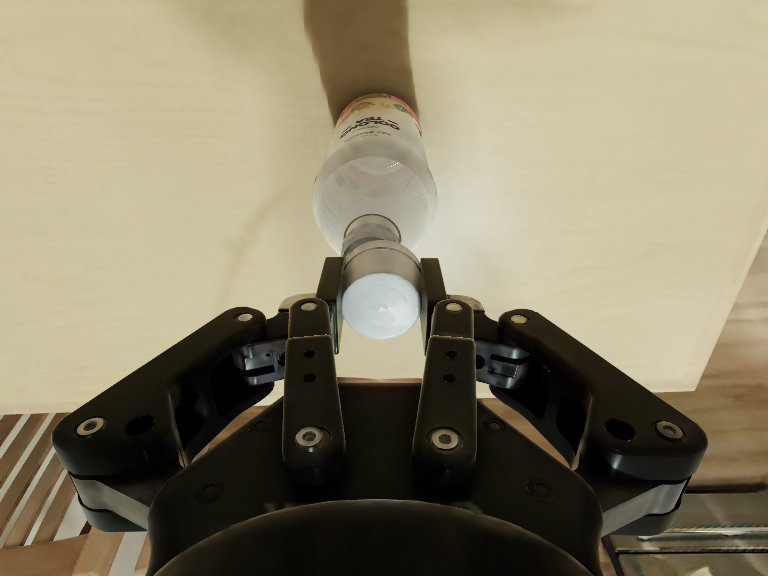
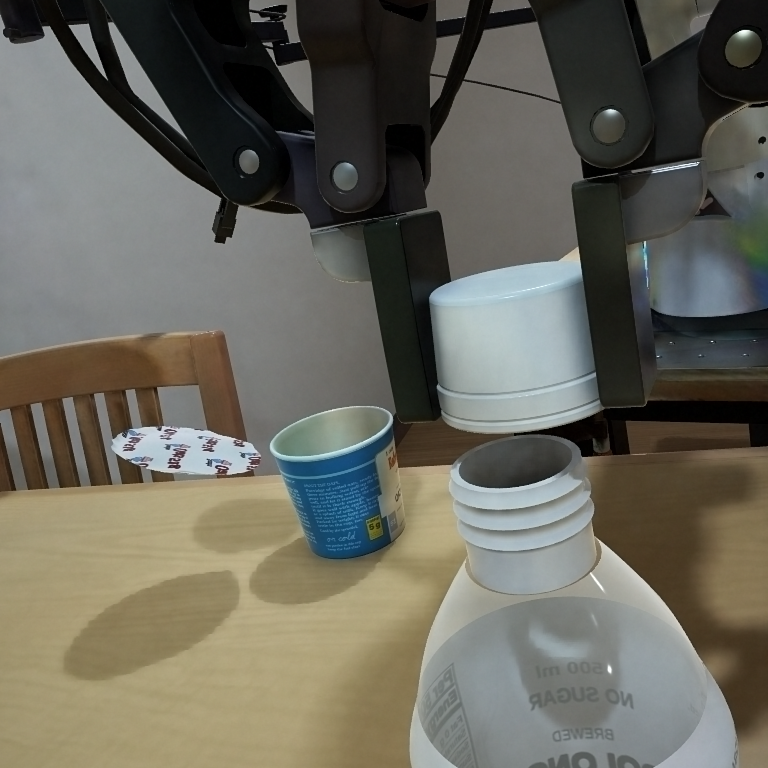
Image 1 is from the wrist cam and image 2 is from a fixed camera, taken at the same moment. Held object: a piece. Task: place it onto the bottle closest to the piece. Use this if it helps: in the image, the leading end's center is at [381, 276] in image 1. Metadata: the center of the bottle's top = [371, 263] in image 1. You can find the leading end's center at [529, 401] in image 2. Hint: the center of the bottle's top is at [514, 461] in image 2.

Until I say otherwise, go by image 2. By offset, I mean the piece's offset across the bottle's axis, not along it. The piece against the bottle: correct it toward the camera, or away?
away
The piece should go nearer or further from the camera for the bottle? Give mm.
Further, 0.9 mm.
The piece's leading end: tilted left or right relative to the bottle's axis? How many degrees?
Left, 1 degree
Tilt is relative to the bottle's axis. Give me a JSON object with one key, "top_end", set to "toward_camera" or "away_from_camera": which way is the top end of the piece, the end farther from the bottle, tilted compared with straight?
{"top_end": "away_from_camera"}
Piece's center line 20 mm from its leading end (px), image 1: [381, 303]
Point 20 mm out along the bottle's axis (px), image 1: [369, 289]
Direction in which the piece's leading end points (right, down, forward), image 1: [0.01, -0.51, 0.86]
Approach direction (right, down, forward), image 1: [0.01, -0.55, 0.84]
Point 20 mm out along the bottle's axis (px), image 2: [496, 363]
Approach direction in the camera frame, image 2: [0.22, 0.93, 0.30]
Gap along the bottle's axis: 11.9 mm
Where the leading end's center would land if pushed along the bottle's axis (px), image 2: [539, 459]
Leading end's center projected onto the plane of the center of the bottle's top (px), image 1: [382, 262]
